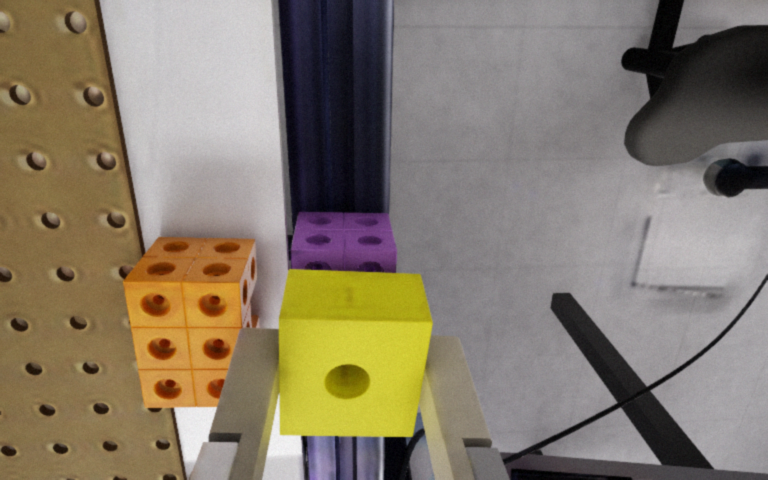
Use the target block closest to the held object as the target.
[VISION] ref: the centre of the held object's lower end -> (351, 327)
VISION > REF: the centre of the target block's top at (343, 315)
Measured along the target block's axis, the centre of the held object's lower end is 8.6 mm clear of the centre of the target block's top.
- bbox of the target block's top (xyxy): [289, 249, 398, 375]
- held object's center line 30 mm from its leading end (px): (352, 382)
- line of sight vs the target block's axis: 33°
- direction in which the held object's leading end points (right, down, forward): [-0.07, -0.46, 0.88]
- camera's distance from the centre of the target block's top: 20.8 cm
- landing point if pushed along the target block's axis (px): (350, 315)
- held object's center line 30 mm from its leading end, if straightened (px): (353, 378)
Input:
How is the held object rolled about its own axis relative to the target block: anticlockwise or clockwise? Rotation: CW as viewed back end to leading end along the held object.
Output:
clockwise
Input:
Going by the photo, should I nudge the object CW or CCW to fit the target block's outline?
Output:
Nudge it 2° CCW.
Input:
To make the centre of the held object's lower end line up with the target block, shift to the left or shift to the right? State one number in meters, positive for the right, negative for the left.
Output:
-0.003
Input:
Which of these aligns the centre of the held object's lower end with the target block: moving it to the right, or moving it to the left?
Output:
left
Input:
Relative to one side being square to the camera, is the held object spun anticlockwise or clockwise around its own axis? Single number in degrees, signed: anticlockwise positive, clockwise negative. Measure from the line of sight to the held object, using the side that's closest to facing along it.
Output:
-4
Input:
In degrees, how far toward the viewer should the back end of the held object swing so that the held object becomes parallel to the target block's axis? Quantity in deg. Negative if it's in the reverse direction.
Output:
+3
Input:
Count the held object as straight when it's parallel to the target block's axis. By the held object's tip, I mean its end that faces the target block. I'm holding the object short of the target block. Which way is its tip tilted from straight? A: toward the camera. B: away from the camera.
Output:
A
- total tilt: 3°
